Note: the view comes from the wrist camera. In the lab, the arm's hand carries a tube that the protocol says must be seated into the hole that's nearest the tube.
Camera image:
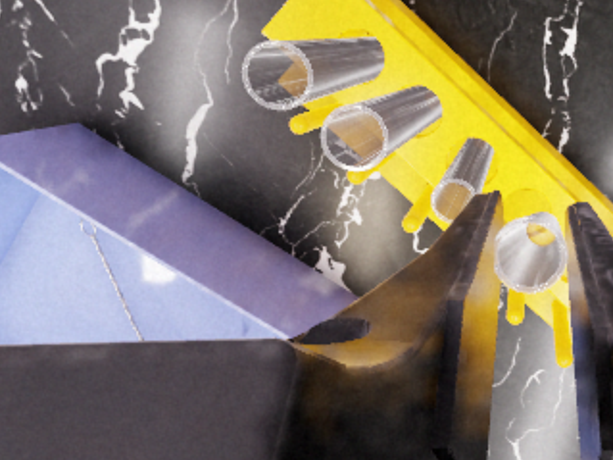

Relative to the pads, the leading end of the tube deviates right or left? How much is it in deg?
0°

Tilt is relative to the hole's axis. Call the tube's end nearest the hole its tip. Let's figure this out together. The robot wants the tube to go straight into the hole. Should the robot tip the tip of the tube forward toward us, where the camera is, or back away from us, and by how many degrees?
Forward toward us, 14 degrees.

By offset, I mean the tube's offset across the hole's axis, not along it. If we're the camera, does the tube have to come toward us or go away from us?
toward us

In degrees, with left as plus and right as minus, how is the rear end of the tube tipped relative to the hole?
+2°

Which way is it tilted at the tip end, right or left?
right

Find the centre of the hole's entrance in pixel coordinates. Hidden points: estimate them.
x=526, y=213

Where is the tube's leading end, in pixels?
x=542, y=229

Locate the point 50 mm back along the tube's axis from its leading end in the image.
x=540, y=234

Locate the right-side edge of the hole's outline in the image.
x=551, y=213

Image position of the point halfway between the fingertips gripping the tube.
x=532, y=193

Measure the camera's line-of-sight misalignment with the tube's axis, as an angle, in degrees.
2°

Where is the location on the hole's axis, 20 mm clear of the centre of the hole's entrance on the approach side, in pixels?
x=525, y=226

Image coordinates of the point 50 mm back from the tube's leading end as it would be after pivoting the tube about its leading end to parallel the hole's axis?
x=544, y=269
